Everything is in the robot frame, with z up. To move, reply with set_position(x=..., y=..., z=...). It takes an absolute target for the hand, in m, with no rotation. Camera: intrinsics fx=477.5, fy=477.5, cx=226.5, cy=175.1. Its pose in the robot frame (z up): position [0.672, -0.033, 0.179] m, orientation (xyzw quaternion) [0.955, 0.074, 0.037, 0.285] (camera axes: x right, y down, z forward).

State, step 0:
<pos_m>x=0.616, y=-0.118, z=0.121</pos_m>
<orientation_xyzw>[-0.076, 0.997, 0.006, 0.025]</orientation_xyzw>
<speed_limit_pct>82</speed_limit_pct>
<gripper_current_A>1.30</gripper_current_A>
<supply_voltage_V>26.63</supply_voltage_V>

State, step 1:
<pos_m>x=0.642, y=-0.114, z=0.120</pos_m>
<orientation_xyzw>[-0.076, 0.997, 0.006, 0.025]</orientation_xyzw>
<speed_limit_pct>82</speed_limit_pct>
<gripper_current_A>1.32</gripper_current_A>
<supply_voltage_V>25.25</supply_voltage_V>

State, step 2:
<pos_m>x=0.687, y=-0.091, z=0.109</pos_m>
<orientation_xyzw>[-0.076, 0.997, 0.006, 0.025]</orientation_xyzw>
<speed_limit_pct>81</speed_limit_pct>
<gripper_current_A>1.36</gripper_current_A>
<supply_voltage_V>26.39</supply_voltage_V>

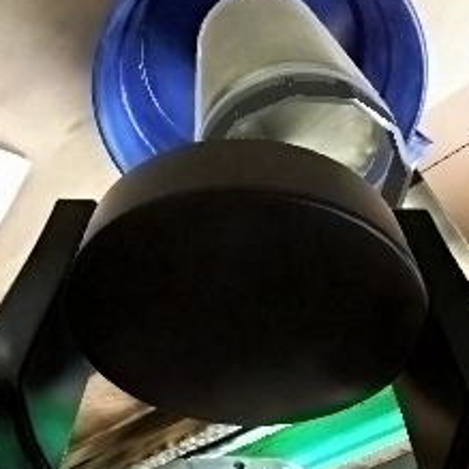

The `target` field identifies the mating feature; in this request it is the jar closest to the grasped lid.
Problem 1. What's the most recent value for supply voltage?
26.39 V
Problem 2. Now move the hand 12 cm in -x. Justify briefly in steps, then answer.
Now at x=0.687, y=-0.091, z=0.109
Move by x=-0.120, y=0.000, z=0.000
x: 0.687 - 0.120 = 0.567
y: -0.091 + 0.000 = -0.091
z: 0.109 + 0.000 = 0.109
Answer: set_position(x=0.567, y=-0.091, z=0.109)
